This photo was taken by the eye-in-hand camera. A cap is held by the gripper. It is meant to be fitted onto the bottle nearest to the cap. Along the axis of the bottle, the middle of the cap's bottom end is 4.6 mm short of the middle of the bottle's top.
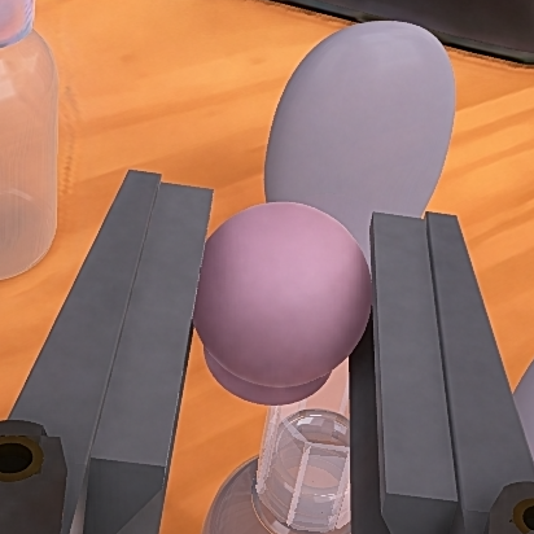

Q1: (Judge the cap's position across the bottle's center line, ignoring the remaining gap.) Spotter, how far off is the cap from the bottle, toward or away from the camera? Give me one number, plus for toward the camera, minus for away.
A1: -2.9 mm
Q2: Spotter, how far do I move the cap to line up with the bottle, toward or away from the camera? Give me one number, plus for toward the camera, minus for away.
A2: +2.9 mm
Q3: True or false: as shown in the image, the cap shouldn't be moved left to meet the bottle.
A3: True
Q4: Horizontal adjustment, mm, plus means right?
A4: 10.5 mm
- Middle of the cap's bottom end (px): [269, 350]
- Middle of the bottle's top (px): [332, 401]
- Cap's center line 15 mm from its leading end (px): [282, 284]
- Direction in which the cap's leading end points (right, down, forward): [-0.17, 0.74, 0.65]
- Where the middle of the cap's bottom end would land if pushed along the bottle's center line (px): [265, 369]
